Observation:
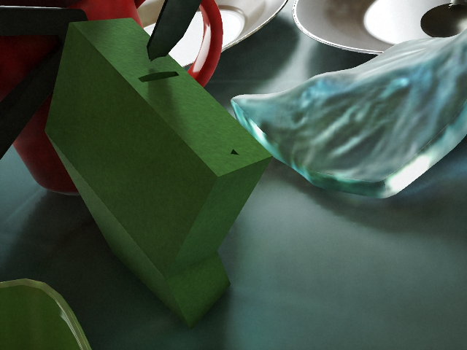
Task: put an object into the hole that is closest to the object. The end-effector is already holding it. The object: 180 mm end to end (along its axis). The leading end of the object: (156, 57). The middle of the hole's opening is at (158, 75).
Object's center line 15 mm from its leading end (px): (171, 27)
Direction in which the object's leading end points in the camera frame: [-0.41, 0.43, 0.81]
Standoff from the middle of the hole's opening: 2 mm
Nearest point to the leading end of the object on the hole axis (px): (160, 71)
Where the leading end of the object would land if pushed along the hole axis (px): (155, 61)
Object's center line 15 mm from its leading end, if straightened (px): (171, 17)

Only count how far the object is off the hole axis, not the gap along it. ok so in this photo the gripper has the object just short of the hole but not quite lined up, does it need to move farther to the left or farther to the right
farther to the right

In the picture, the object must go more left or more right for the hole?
More right

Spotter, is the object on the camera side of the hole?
No

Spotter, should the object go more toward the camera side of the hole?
Yes

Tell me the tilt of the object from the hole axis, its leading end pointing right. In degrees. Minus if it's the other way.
-4

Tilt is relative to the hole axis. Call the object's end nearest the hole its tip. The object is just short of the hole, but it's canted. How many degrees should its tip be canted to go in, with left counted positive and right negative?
-4°

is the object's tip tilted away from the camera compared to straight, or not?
yes
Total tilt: 19 deg
